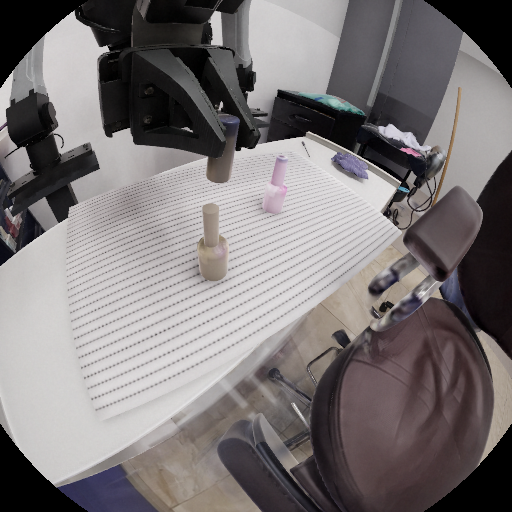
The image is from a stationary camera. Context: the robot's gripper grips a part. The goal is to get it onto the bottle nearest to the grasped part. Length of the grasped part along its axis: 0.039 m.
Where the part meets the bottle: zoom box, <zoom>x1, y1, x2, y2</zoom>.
<zoom>140, 110, 290, 260</zoom>
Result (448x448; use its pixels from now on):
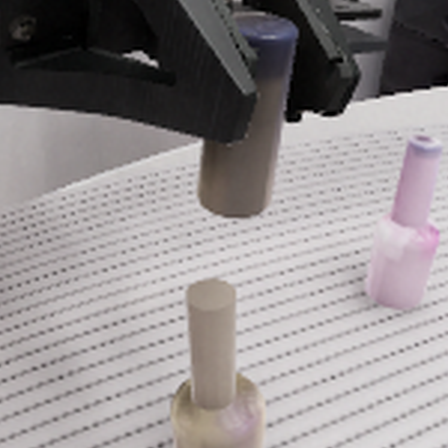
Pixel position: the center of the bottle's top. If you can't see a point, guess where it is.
[211, 293]
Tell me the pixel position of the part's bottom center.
[234, 198]
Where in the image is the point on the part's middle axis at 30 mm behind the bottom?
[252, 66]
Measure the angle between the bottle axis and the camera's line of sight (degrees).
52°
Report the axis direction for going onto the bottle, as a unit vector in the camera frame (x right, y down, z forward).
[-0.13, 0.63, 0.76]
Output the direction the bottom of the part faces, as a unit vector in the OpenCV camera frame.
[-0.21, 0.55, 0.81]
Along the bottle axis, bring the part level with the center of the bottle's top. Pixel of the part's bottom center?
[231, 296]
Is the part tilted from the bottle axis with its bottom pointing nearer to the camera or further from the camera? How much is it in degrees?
further, 6°
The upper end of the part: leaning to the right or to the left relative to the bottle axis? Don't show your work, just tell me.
right
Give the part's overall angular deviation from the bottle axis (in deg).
7°
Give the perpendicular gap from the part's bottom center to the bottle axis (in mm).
5 mm
